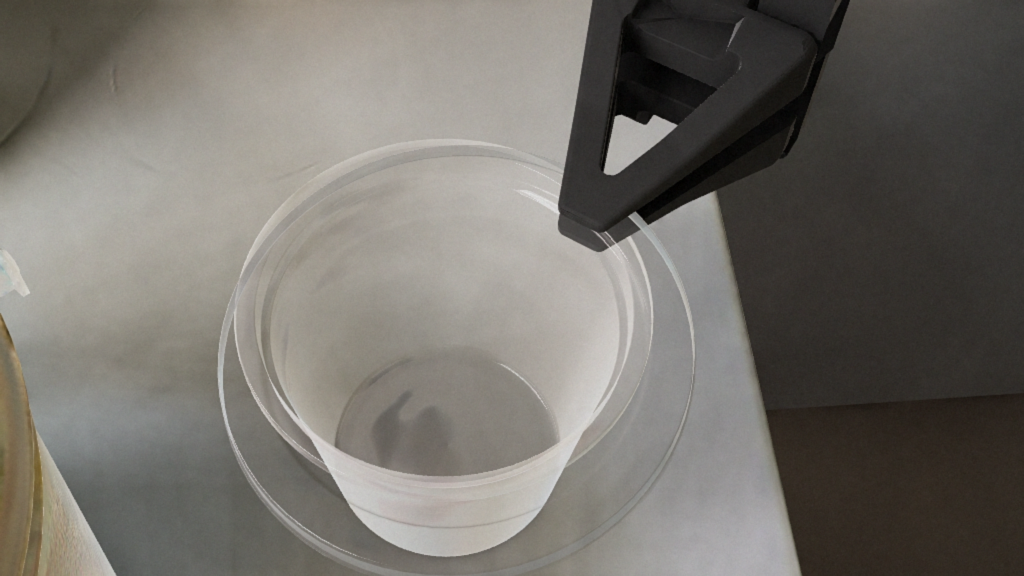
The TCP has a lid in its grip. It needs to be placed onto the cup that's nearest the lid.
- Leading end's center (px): (457, 347)
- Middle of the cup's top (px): (446, 297)
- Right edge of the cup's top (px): (653, 296)
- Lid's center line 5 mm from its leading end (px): (456, 339)
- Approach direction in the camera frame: [-0.05, 0.53, 0.85]
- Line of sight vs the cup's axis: 31.6°
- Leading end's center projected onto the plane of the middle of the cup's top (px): (457, 366)
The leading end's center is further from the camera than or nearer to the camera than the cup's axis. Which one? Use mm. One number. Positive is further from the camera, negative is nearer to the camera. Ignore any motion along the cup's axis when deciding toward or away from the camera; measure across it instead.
-22.4
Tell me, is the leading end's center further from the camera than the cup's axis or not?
No
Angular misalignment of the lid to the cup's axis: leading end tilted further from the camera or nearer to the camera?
Further
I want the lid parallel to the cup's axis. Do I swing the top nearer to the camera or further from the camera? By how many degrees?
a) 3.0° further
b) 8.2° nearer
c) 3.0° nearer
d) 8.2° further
a
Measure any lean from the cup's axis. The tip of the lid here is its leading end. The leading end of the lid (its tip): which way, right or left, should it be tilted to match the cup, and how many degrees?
Left, 4.5°
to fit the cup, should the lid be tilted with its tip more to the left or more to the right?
left
